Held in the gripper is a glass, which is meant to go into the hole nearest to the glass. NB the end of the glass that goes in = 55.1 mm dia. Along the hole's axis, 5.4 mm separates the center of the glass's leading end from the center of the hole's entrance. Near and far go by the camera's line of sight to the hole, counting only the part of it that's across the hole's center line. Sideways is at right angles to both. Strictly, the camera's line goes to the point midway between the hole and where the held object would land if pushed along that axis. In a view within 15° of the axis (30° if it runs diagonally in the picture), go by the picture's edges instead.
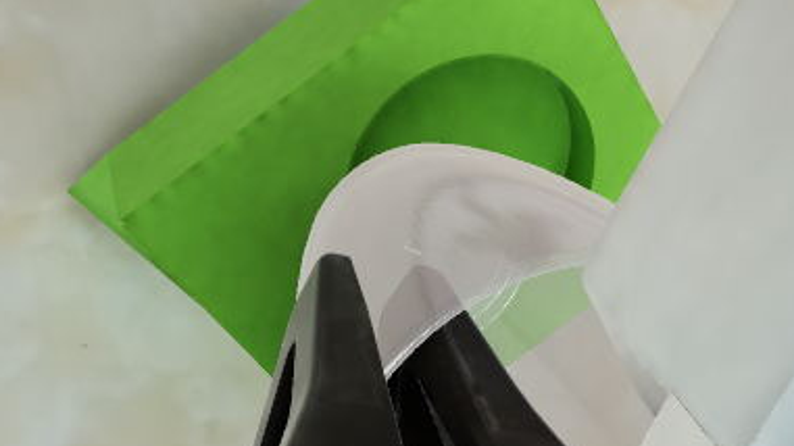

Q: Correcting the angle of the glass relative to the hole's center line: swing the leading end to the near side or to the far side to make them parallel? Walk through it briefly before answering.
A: Leading end at (417, 248)
20 mm back along its center line: (445, 291)
If it were straight, that would be at (448, 294)
The difference has a component of 4.7 px to the near side
At about 4.12 px/mm, that's 4.7 / 4.12 = 1.1 mm
Its rear end leans asin(1.1 / 20) = 3° that way, so its leading end points to the far side
=> near side
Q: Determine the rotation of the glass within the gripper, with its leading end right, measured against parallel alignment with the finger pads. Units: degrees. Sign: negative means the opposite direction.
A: -2
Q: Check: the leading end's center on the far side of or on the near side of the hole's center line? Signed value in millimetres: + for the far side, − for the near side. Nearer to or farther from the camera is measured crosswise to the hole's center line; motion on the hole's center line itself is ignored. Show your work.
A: Leading end at (417, 248), hole at (474, 183)
Gap along the axis ≈ 5.4 mm
Pushed straight in, it lands at (409, 237)
Its miss has a component of 3.0 px to the far side
Scale that way ≈ 3.91 px/mm
Offset = 3.0 / 3.91 = 0.8 mm
=> +0.8
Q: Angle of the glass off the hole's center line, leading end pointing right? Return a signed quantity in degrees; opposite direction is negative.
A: 0
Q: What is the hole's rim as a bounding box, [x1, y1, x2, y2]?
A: [345, 55, 594, 299]
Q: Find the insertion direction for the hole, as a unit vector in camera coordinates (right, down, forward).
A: [-0.31, -0.46, 0.83]
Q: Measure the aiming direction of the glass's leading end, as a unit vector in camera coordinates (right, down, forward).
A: [-0.28, -0.43, 0.86]
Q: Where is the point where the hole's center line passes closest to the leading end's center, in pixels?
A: (482, 194)
